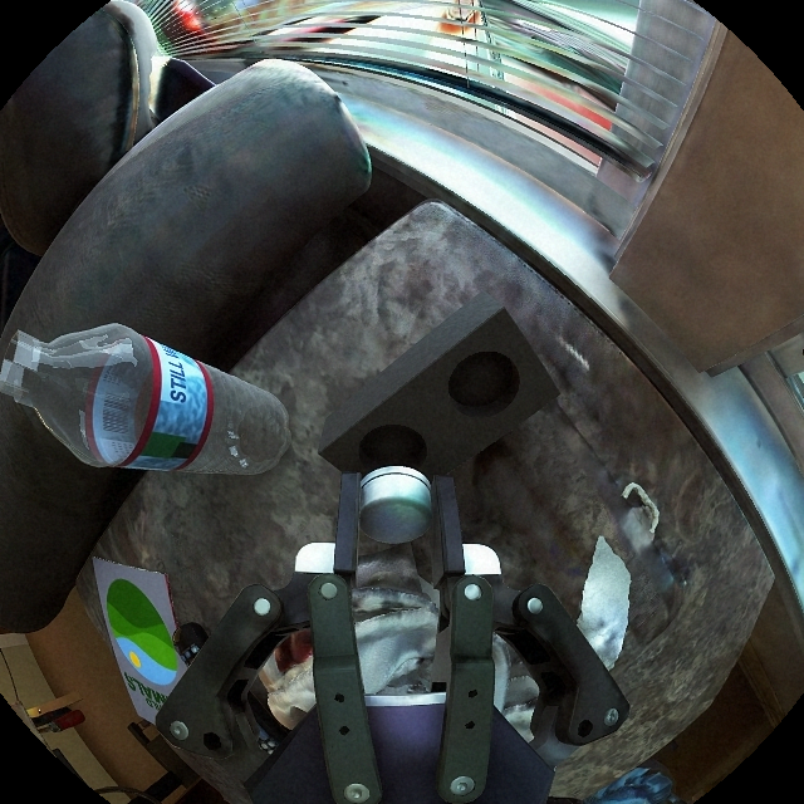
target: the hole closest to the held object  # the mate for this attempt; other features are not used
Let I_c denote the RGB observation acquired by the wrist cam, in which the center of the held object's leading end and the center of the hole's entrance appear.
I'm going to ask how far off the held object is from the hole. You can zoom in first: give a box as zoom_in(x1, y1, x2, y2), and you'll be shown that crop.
zoom_in(310, 380, 490, 560)
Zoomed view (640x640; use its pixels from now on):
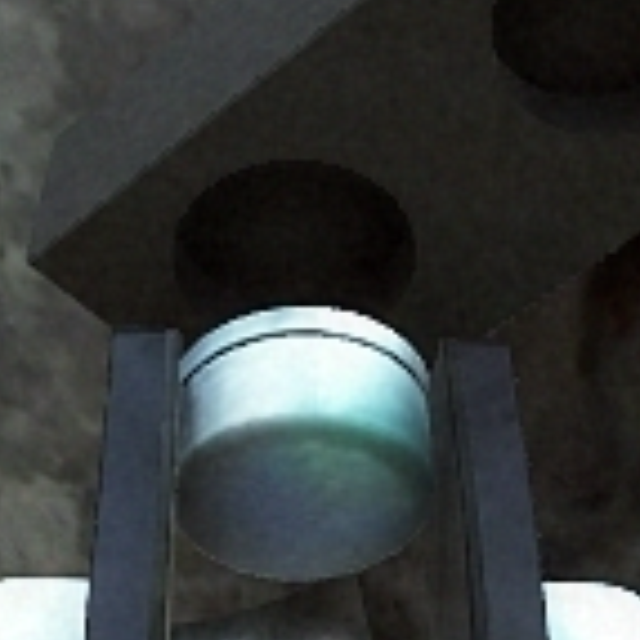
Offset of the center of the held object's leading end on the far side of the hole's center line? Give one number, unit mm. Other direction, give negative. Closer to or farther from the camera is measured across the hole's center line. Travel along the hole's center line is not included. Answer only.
+3.1
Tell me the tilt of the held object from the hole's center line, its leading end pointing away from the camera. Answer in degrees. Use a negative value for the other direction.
0
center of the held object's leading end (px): (300, 403)
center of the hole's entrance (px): (294, 260)
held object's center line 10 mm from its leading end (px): (304, 471)
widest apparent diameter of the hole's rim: 244 px
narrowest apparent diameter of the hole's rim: 188 px
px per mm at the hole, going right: 8.3
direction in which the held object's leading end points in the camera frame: [-0.06, -0.51, 0.86]
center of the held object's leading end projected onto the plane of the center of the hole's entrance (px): (294, 279)
